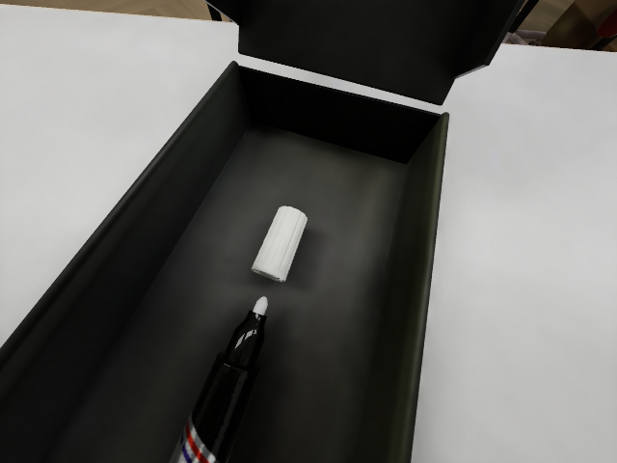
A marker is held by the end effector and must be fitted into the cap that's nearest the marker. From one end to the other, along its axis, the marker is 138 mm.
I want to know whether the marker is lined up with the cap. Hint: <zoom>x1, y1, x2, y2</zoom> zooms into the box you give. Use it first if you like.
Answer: <zoom>180, 250, 330, 400</zoom>
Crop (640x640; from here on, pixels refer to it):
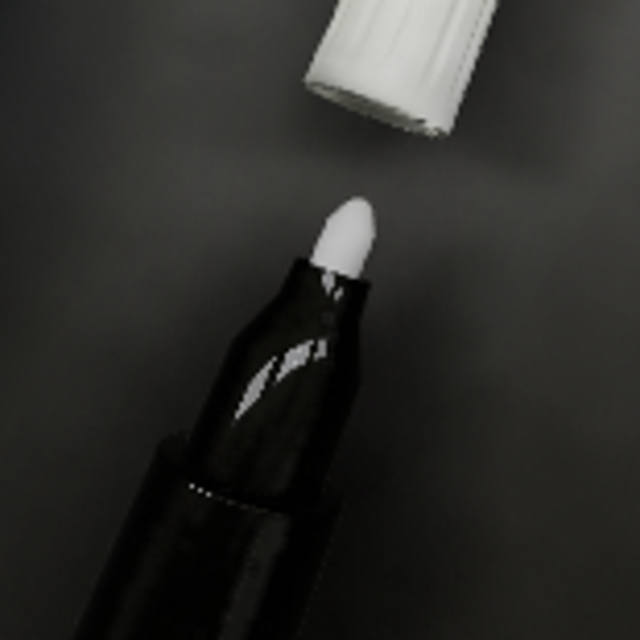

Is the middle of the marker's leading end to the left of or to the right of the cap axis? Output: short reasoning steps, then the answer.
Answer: Leading end at (363, 197), cap at (375, 111)
Gap along the axis ≈ 7.1 mm
Pushed straight in, it lands at (395, 118)
Its miss has a component of 20.5 px to the right
Scale that way ≈ 11.35 px/mm
Offset = 20.5 / 11.35 = 1.8 mm
=> Right

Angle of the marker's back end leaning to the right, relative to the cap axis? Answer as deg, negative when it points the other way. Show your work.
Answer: Leading end at (363, 197)
20 mm back along its center line: (260, 454)
If it were straight, that would be at (260, 454)
The difference has a component of 0.5 px to the left
At about 13.07 px/mm, that's 0.5 / 13.07 = 0.0 mm
Its back end leans asin(0.0 / 20) = 0° that way
=> 0

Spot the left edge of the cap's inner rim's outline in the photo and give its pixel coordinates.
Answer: (313, 88)

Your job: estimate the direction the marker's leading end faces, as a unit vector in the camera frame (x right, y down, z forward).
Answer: [0.32, -0.88, 0.36]
